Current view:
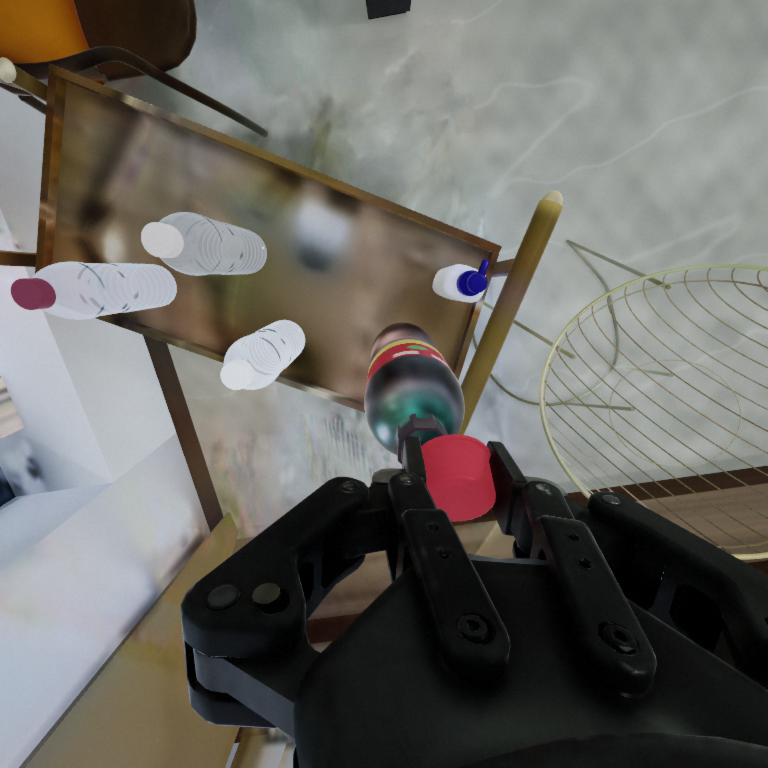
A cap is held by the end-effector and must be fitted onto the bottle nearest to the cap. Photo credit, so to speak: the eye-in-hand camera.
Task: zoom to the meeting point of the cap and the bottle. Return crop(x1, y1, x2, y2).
crop(370, 370, 520, 520)
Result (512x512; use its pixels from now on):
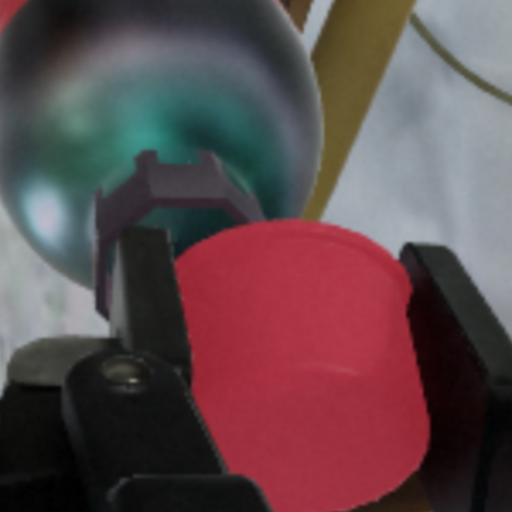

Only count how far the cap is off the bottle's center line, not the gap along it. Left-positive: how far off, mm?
-11 mm

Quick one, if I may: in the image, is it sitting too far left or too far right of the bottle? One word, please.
right

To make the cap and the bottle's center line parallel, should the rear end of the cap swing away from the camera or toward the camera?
Toward

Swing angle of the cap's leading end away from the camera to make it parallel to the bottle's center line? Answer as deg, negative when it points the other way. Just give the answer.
20

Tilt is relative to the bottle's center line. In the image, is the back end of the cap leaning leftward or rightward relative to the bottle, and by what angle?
Leftward, 10°

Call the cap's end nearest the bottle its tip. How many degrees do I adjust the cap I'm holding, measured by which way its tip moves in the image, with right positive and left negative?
-10°

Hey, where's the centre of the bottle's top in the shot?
(184, 279)

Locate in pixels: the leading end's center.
(281, 307)

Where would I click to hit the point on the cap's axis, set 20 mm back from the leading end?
(297, 443)

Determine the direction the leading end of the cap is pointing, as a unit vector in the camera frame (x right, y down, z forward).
[0.05, -0.63, 0.78]

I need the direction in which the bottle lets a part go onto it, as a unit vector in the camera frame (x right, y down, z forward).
[-0.01, -0.29, 0.96]

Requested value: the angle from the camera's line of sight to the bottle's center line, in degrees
28 degrees

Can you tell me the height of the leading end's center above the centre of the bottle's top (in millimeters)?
12 mm

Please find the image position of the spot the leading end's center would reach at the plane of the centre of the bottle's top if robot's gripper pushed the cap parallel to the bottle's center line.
(265, 265)

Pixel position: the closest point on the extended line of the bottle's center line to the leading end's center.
(194, 322)

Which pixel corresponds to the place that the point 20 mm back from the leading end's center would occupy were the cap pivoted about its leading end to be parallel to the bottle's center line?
(313, 392)
